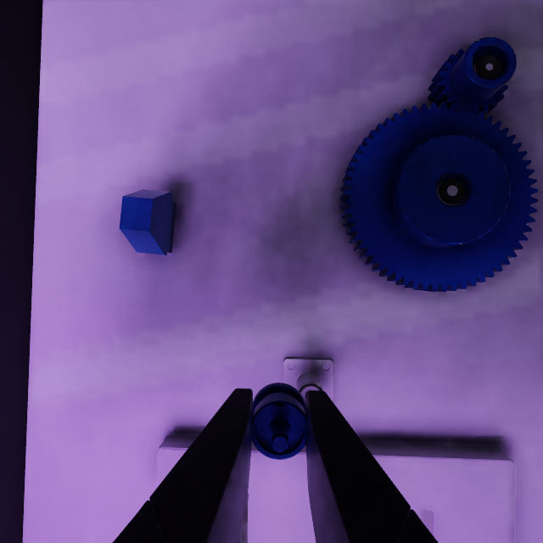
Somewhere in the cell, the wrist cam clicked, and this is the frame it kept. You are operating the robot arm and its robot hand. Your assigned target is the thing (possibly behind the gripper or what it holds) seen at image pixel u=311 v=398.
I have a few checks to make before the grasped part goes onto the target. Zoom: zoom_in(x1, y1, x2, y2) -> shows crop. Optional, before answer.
zoom_in(200, 350, 340, 490)
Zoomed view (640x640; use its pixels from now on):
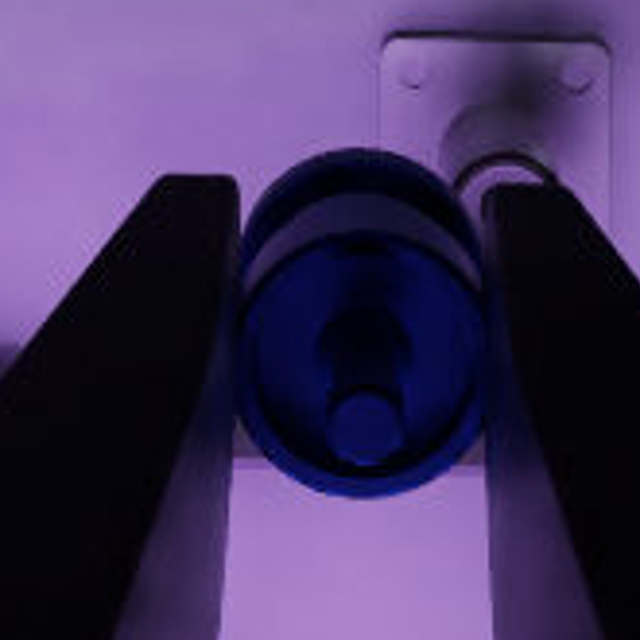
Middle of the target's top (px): [507, 217]
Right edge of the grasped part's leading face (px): [483, 257]
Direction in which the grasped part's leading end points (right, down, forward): [0.01, 0.03, 1.00]
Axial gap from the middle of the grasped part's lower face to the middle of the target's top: 15 mm
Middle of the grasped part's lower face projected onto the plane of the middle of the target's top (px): [364, 194]
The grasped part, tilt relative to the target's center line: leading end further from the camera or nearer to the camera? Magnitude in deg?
0 deg
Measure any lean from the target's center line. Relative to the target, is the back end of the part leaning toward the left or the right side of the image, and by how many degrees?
Toward the right side, 2 degrees
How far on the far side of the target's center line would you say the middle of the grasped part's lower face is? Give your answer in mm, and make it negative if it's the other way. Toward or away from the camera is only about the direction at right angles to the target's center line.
-2
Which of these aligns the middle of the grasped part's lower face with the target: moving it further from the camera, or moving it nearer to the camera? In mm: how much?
Further, 2 mm
